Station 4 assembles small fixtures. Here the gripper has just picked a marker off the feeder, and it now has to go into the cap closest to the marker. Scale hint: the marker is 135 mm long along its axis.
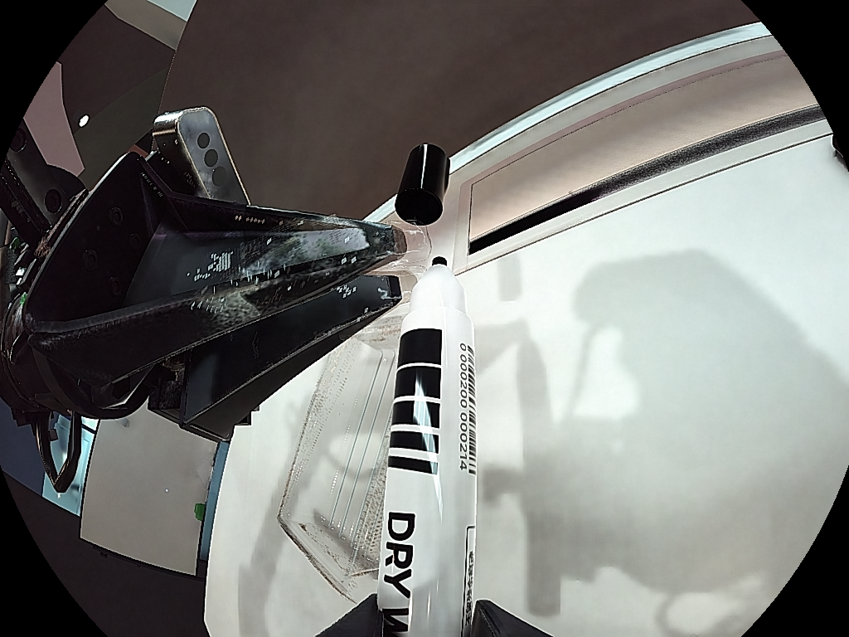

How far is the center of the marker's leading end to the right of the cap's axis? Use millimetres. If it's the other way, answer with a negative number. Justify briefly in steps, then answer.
Leading end at x=439, y=256, cap at x=418, y=208
Gap along the axis ≈ 20.0 mm
Pushed straight in, it lands at x=444, y=210
Its miss has a component of 26.0 px to the right
Scale that way ≈ 3.23 px/mm
Offset = 26.0 / 3.23 = 8.0 mm
=> 8.0

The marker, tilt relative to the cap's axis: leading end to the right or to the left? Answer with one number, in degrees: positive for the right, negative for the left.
-3

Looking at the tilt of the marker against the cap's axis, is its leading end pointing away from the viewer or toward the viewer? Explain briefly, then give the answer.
If it were straight, the marker would be seen about 47° from end-on
It's seen about 42° from end-on
Its rear end leans 47 - 42 = 5° toward the viewer, so its leading end points away from the viewer
=> Away

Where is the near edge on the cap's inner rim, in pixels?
x=420, y=190

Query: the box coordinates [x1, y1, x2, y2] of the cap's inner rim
[397, 190, 440, 224]

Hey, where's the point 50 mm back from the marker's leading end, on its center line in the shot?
x=432, y=452

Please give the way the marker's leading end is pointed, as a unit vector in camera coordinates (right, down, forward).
[0.05, -0.80, 0.60]

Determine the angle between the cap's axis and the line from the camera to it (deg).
39°

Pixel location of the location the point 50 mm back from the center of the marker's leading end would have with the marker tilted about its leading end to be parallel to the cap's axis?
x=417, y=454

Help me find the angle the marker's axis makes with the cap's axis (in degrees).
6°
